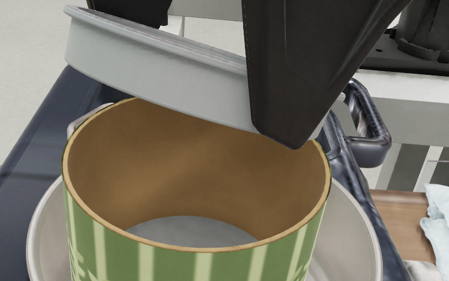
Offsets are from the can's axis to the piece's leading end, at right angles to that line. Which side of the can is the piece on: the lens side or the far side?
the far side

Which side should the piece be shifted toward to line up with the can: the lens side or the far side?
the lens side

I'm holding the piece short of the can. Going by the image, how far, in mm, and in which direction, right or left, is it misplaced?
2.2 mm, left

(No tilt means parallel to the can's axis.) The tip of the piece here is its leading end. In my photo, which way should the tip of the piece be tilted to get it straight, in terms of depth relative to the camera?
Away from the camera

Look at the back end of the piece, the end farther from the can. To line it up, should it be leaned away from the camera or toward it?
Toward it

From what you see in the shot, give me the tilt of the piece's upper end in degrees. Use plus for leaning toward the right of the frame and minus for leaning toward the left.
13°
